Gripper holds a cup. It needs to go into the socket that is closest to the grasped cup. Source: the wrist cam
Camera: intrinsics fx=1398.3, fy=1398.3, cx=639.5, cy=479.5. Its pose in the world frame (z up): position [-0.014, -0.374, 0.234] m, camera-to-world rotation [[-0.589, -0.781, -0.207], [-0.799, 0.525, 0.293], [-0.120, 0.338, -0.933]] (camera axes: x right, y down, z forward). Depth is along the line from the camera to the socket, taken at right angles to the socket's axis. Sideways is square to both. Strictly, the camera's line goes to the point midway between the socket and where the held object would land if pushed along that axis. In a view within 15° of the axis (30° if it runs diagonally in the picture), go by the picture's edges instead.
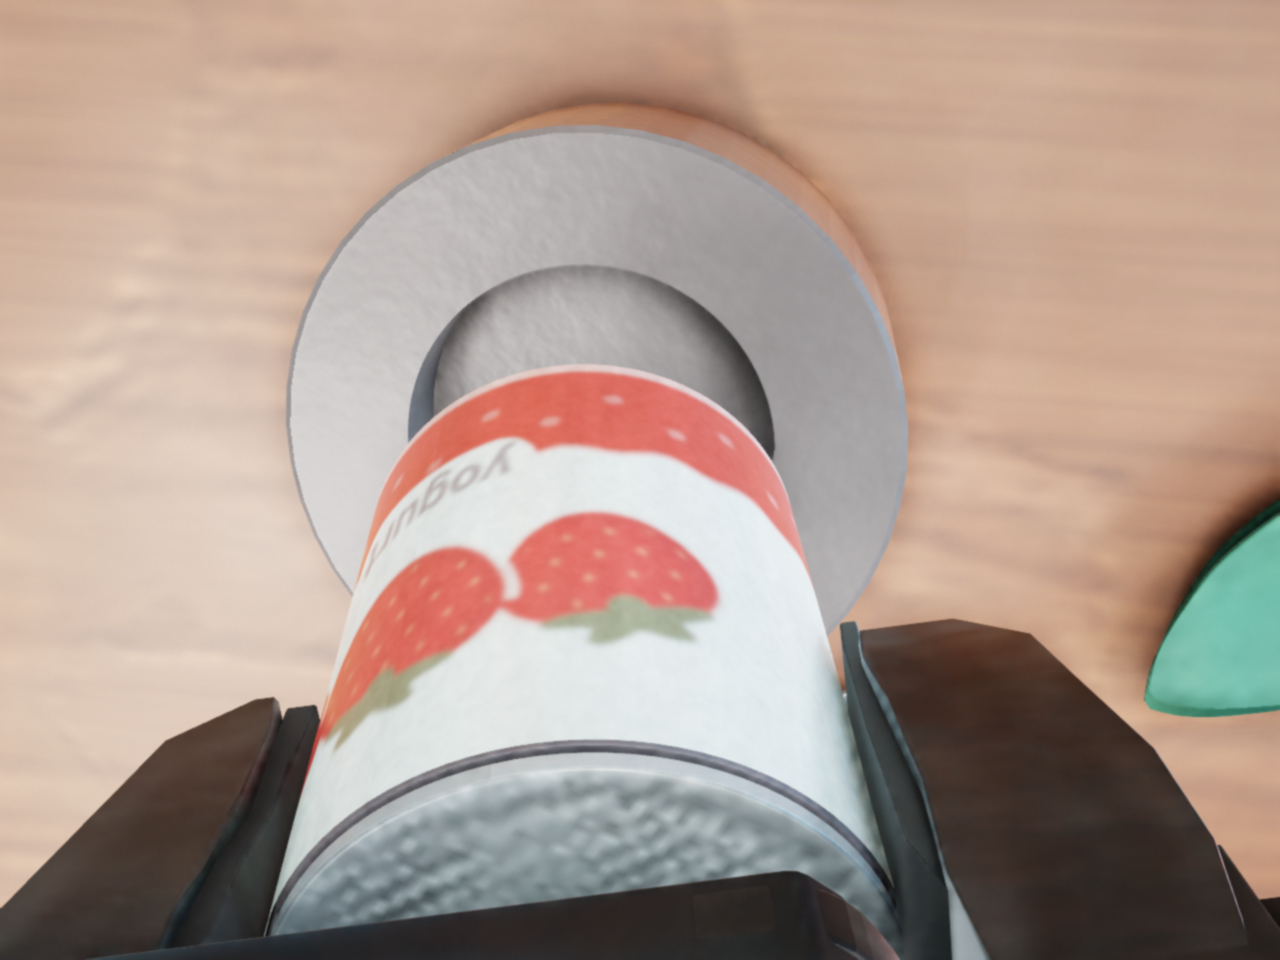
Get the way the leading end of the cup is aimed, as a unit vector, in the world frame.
[0.22, 0.04, -0.98]

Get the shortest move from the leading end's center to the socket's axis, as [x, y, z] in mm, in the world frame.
[3.1, 3.5, 0.0]

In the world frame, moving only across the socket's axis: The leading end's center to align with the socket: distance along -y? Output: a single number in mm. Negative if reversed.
-3

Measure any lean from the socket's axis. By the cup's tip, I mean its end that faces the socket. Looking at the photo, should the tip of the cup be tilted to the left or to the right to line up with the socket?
To the right.

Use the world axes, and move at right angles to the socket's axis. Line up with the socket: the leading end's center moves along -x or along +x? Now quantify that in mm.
+x, 3 mm

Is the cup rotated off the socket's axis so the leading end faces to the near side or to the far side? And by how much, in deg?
near side, 5 degrees
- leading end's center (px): (584, 552)
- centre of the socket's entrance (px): (588, 448)
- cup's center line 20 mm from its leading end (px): (585, 664)
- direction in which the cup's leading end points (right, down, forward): [-0.04, -0.48, 0.88]
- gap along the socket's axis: 33 mm
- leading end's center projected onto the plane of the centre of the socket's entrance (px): (624, 453)
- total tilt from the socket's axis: 13 degrees
